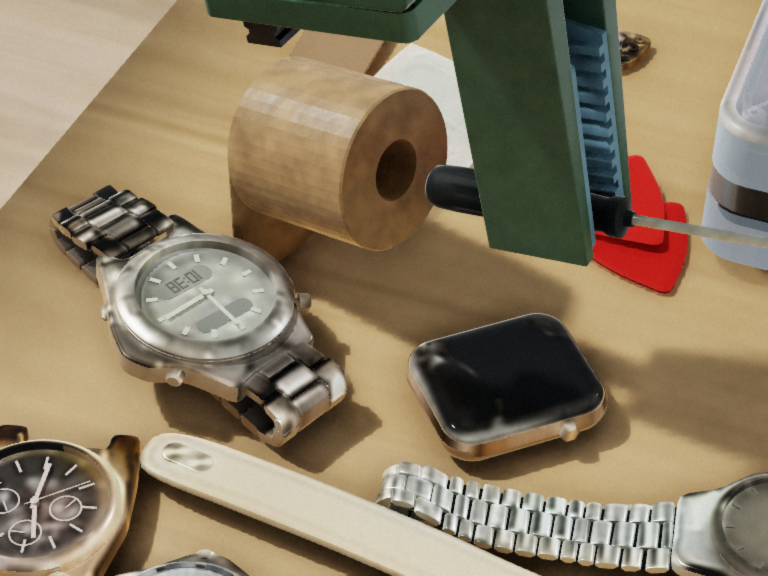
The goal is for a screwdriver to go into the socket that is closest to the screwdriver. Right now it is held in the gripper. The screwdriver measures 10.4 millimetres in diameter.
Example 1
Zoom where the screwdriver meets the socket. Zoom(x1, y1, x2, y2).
zoom(360, 70, 550, 260)
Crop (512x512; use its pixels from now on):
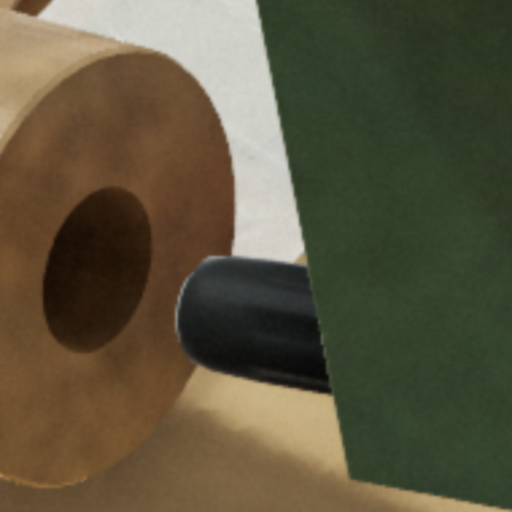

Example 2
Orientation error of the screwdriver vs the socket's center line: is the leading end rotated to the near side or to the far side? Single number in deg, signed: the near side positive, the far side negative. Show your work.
If it were straight, the screwdriver would be seen about 55° from end-on
It's seen about 62° from end-on
Its back end leans 62 - 55 = 7° to the far side, so its leading end points to the near side
=> 7

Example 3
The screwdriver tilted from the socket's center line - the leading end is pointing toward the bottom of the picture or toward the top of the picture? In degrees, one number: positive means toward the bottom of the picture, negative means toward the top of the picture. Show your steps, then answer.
Leading end at (195, 308)
10 mm back along its center line: (299, 326)
If it were straight, that would be at (288, 337)
The difference has a component of 13.5 px toward the top of the picture
At about 11.95 px/mm, that's 13.5 / 11.95 = 1.1 mm
Its back end leans asin(1.1 / 10) = 6° that way, so its leading end points toward the bottom of the picture
=> 6

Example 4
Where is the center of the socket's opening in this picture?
(98, 270)

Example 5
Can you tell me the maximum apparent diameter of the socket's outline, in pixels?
172 px

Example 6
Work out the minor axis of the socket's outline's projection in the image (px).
101 px

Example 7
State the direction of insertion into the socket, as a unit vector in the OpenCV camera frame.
[-0.77, -0.27, 0.58]

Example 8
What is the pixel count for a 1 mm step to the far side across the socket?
6.9

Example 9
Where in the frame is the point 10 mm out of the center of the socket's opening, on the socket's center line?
(188, 298)

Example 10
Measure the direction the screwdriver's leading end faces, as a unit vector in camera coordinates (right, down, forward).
[-0.86, -0.17, 0.48]

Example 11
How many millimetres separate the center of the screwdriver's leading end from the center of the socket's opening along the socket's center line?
11.1 mm

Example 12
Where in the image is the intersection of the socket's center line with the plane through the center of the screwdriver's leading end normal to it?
(198, 301)

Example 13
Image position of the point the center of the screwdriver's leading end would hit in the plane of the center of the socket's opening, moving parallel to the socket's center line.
(94, 277)
